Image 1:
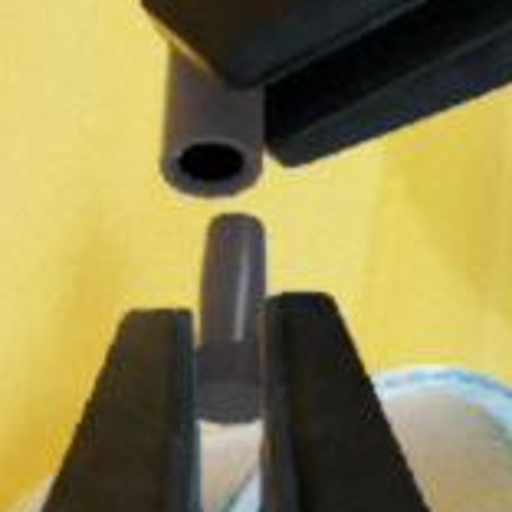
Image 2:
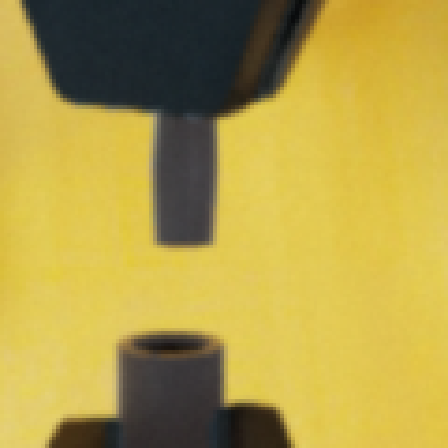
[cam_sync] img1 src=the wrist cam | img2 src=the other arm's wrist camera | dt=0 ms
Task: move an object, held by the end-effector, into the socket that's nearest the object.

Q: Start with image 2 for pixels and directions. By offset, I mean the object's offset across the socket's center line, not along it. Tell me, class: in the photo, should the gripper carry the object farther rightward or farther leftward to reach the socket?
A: It should carry it farther leftward.

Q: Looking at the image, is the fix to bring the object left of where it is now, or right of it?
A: The fix is to bring it left.

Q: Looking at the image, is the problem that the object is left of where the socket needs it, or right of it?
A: It's right of it.

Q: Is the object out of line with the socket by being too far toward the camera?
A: Yes
